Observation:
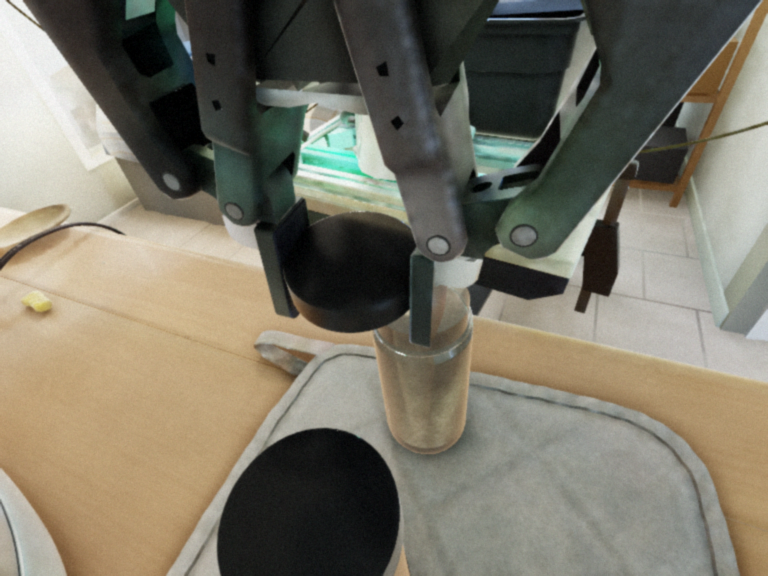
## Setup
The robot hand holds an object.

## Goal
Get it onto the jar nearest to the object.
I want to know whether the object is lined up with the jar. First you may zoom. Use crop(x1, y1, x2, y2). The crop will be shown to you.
crop(200, 90, 530, 420)
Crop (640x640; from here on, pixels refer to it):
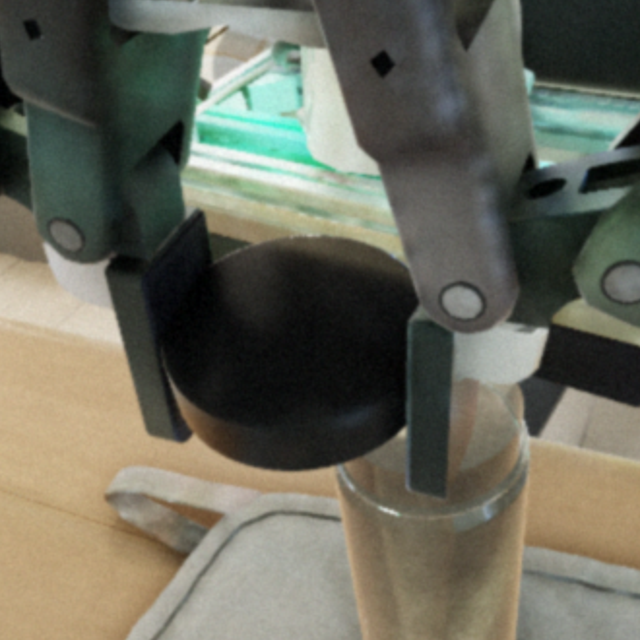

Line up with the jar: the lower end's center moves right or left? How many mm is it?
21.0 mm right

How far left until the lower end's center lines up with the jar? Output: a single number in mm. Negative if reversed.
-21.0

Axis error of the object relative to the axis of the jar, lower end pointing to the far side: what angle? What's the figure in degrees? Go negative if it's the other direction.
7

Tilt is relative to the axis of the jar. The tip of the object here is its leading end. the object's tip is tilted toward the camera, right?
no

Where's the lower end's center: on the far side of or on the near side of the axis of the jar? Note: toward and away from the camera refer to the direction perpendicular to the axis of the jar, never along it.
near side

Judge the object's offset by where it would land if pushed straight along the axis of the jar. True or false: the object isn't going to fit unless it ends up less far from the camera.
False

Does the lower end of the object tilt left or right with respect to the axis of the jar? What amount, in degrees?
1 degree left
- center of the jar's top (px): (427, 403)
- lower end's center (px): (304, 365)
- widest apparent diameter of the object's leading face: 260 px
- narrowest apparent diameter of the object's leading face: 190 px
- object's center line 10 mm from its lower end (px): (296, 323)
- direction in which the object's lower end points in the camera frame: [0.07, 0.65, 0.76]
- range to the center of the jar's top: 14.6 cm
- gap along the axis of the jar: 17.9 mm
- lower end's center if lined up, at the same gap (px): (424, 329)
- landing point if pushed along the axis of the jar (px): (318, 438)
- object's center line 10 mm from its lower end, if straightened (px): (295, 318)
